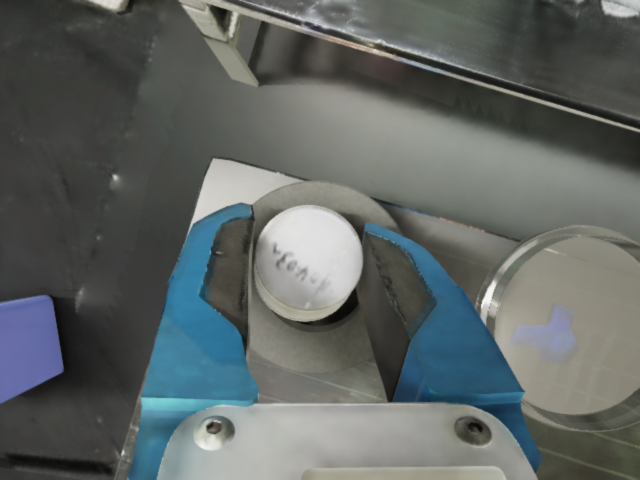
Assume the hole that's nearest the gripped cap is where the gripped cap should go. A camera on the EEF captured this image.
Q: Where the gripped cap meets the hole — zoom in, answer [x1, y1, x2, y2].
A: [210, 180, 430, 400]
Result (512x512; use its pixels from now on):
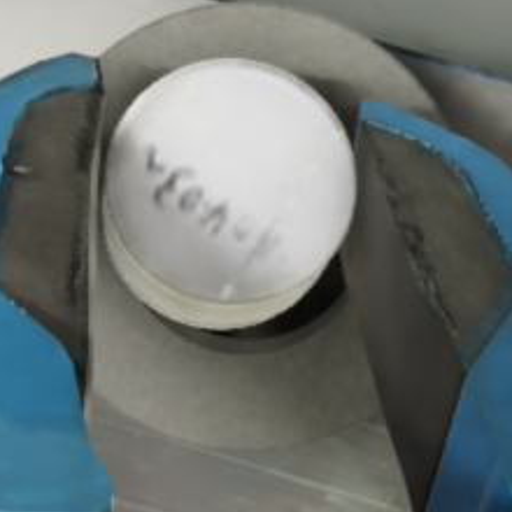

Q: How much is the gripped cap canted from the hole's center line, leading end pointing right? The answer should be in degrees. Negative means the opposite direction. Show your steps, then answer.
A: Leading end at (220,210)
20 mm back along its center line: (230,182)
If it were straight, that would be at (211,220)
The difference has a component of 18.1 px right
At about 6.45 px/mm, that's 18.1 / 6.45 = 2.8 mm
Its tail end leans asin(2.8 / 20) = 8° that way, so its leading end points left
=> -8

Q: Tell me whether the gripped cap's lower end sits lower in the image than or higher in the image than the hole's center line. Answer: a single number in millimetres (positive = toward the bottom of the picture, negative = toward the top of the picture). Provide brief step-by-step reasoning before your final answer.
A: Leading end at (220,210), hole at (244,227)
Gap along the axis ≈ 8.8 mm
Pushed straight in, it lands at (224,206)
Its miss has a component of 21.3 px toward the top of the picture
Scale that way ≈ 5.54 px/mm
Offset = 21.3 / 5.54 = 3.8 mm
=> -3.8

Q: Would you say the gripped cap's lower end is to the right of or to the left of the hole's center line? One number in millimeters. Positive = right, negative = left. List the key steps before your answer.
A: Leading end at (220,210), hole at (244,227)
Gap along the axis ≈ 8.8 mm
Pushed straight in, it lands at (224,206)
Its miss has a component of 20.4 px left
Scale that way ≈ 5.54 px/mm
Offset = 20.4 / 5.54 = 3.7 mm
=> -3.7

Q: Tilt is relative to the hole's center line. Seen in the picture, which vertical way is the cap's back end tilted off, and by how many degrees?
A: Up, 17°

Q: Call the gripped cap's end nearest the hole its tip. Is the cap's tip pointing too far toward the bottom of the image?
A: Yes

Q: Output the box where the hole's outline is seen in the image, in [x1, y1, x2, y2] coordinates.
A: [118, 100, 371, 354]

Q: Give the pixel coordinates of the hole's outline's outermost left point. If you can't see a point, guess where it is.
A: (117,227)

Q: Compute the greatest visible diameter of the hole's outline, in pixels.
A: 254 px

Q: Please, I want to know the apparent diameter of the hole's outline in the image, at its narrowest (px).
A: 252 px

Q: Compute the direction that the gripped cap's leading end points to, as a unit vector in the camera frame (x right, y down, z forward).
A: [-0.10, 0.28, 0.96]

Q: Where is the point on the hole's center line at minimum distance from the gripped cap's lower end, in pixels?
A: (242,232)
